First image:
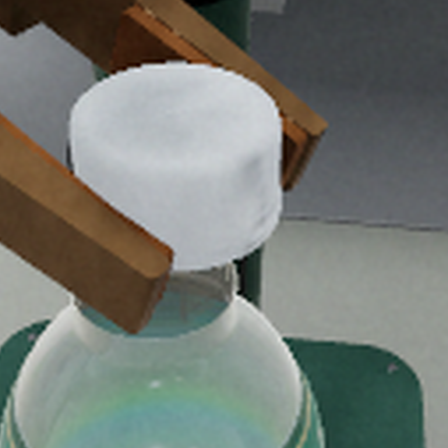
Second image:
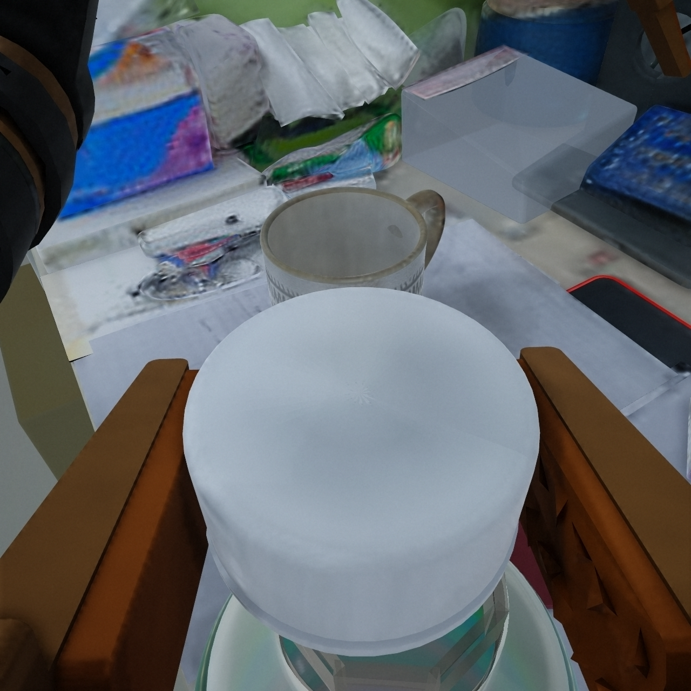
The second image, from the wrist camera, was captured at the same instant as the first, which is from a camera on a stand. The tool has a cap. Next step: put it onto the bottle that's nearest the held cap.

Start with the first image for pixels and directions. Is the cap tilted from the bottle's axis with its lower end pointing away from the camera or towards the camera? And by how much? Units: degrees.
0°
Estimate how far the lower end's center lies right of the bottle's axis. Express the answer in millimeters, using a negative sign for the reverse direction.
4
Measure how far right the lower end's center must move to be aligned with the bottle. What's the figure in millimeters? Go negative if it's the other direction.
-4
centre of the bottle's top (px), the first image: (152, 239)
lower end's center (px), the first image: (179, 206)
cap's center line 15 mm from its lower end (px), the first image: (175, 119)
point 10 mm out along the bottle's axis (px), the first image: (148, 186)
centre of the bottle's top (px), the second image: (388, 556)
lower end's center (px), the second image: (360, 496)
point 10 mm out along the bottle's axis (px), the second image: (391, 506)
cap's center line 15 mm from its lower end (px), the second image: (359, 401)
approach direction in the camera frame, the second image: [0.03, 0.71, 0.71]
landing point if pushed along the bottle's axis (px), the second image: (360, 526)
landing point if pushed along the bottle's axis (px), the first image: (180, 238)
